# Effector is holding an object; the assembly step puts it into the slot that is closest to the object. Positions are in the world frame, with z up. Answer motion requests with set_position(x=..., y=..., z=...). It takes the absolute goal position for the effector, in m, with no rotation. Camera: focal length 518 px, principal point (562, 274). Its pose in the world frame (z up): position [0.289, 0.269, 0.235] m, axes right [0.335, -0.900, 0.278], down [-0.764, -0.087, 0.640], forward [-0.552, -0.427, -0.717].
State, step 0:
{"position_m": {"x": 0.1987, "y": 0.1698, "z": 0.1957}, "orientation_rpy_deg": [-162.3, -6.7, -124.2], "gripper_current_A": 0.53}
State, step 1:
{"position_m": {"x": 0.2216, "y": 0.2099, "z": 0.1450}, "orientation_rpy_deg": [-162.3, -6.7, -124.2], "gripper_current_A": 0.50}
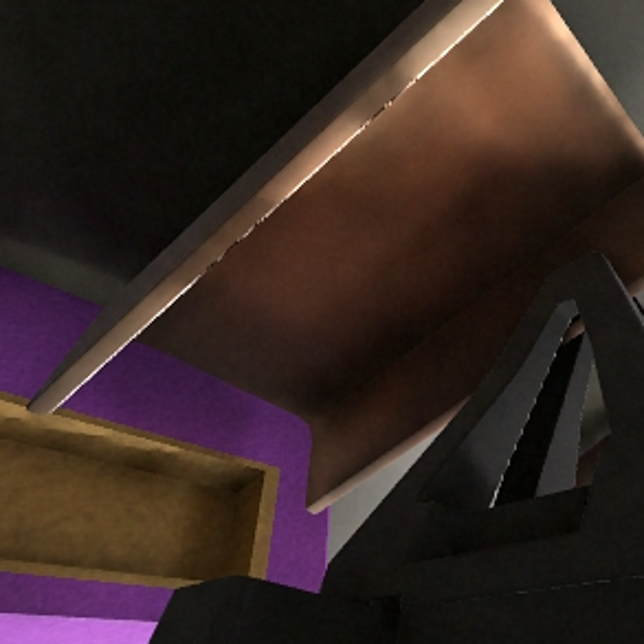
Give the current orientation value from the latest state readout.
[-162.3, -6.7, -124.2]

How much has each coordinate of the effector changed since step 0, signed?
{"x": 0.0229, "y": 0.0401, "z": -0.0507}

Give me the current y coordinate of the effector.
0.2099 m
